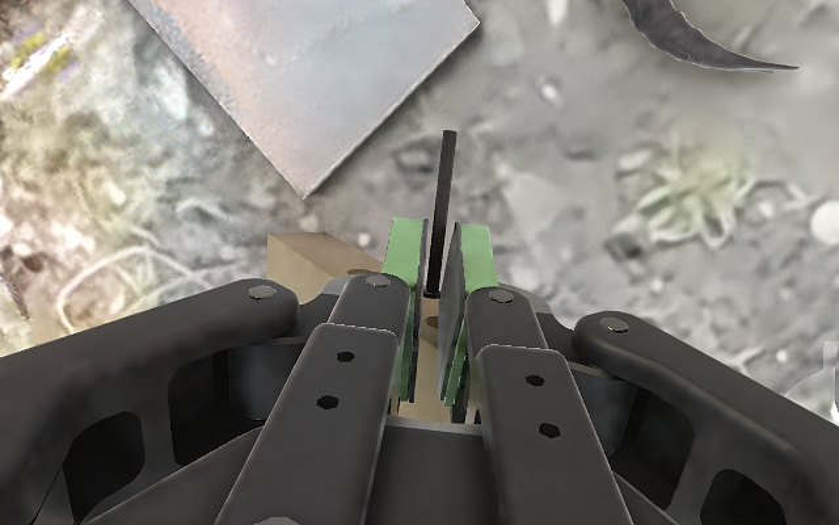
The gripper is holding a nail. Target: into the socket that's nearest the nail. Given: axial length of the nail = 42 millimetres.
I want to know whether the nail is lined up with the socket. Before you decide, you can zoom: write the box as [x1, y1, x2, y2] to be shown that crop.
[260, 160, 540, 440]
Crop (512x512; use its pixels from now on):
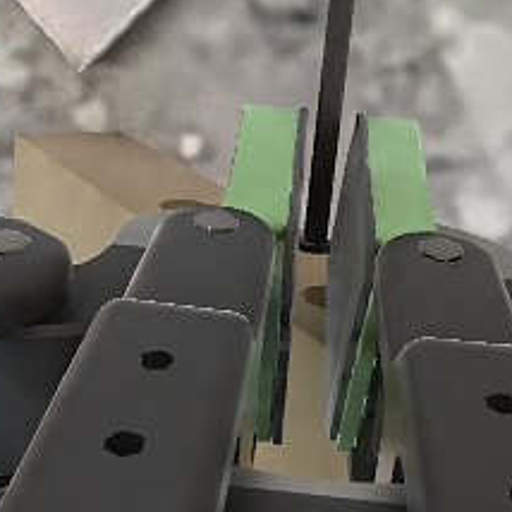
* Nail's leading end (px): [313, 249]
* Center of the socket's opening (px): [333, 297]
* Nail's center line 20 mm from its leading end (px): [329, 109]
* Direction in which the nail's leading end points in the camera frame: [-0.10, 0.97, 0.21]
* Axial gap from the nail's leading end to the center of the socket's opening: 12.3 mm
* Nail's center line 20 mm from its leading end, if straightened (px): [329, 110]
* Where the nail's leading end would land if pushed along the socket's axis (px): [304, 329]
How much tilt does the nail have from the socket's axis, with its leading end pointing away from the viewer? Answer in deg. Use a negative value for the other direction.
-2
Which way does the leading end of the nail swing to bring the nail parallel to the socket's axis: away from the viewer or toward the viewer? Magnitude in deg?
Away, 2°
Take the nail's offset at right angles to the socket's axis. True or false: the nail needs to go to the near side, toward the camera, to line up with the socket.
False
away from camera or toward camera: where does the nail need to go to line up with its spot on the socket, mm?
away from camera, 14.5 mm
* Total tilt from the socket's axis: 2°
